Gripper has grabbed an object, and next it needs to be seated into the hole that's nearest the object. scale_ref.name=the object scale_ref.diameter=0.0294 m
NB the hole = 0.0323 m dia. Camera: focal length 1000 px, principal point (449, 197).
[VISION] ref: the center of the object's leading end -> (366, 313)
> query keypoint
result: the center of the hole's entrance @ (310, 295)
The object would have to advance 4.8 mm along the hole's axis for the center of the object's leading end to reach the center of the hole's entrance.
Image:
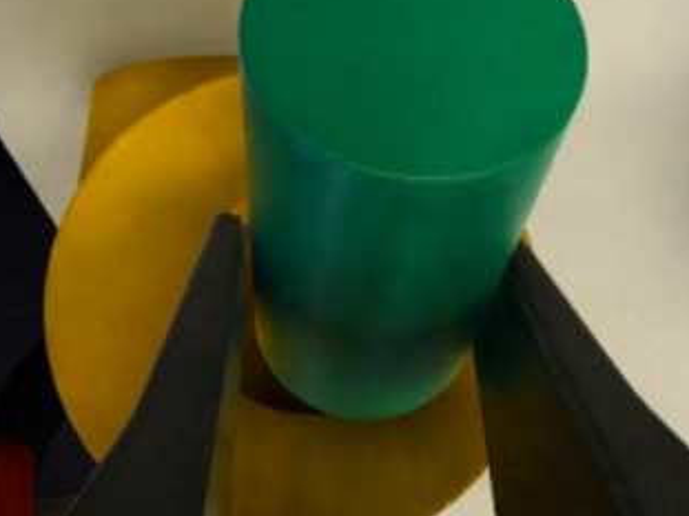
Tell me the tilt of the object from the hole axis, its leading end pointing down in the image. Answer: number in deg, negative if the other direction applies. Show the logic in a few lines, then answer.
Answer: Leading end at (366, 313)
50 mm back along its center line: (405, 97)
If it were straight, that would be at (478, 214)
The difference has a component of 117.0 px up in the image
At about 10.49 px/mm, that's 117.0 / 10.49 = 11.2 mm
Its back end leans asin(11.2 / 50) = 13° that way, so its leading end points down in the image
Final answer: 13

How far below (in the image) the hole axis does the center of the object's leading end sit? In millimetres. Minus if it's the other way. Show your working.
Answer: Leading end at (366, 313), hole at (310, 295)
Gap along the axis ≈ 4.8 mm
Pushed straight in, it lands at (359, 320)
Its miss has a component of 22.2 px down in the image
Scale that way ≈ 7.15 px/mm
Offset = 22.2 / 7.15 = 3.1 mm
Final answer: 3.1

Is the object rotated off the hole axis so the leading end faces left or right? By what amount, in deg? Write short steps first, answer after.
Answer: Leading end at (366, 313)
50 mm back along its center line: (405, 97)
If it were straight, that would be at (478, 214)
The difference has a component of 68.5 px left
At about 10.77 px/mm, that's 68.5 / 10.77 = 6.4 mm
Its back end leans asin(6.4 / 50) = 7° that way, so its leading end points right
Final answer: right, 7 degrees

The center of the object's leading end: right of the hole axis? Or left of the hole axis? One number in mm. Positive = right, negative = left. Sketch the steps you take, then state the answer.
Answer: Leading end at (366, 313), hole at (310, 295)
Gap along the axis ≈ 4.8 mm
Pushed straight in, it lands at (359, 320)
Its miss has a component of 49.2 px right
Scale that way ≈ 7.18 px/mm
Offset = 49.2 / 7.18 = 6.9 mm
Final answer: 6.9
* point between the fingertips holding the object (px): (353, 226)
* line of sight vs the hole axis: 14 degrees
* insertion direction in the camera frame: [-0.28, 0.28, 0.92]
